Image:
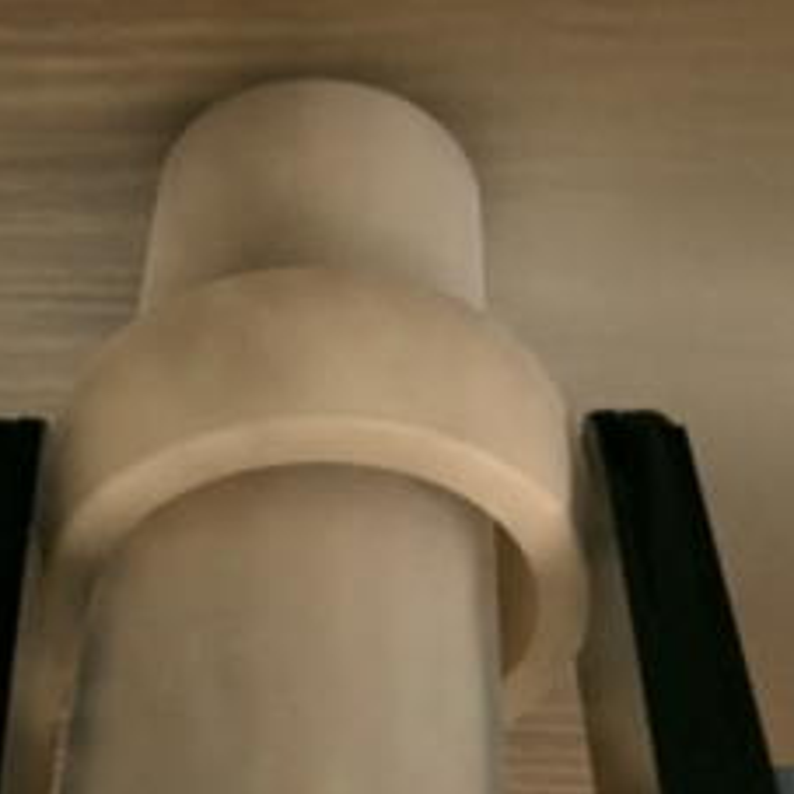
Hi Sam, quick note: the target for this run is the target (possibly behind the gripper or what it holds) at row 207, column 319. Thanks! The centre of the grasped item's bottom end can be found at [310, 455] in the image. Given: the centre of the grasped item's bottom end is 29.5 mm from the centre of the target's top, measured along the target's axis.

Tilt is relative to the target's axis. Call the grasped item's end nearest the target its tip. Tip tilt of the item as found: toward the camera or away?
As found, the tip is tilted 2° away from the camera.
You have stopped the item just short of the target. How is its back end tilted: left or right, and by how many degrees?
Right, 4°
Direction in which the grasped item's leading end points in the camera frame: [-0.02, -0.60, 0.80]
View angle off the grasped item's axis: 47°
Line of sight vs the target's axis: 41°
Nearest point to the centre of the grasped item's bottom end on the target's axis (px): [304, 452]
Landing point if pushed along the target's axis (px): [324, 210]
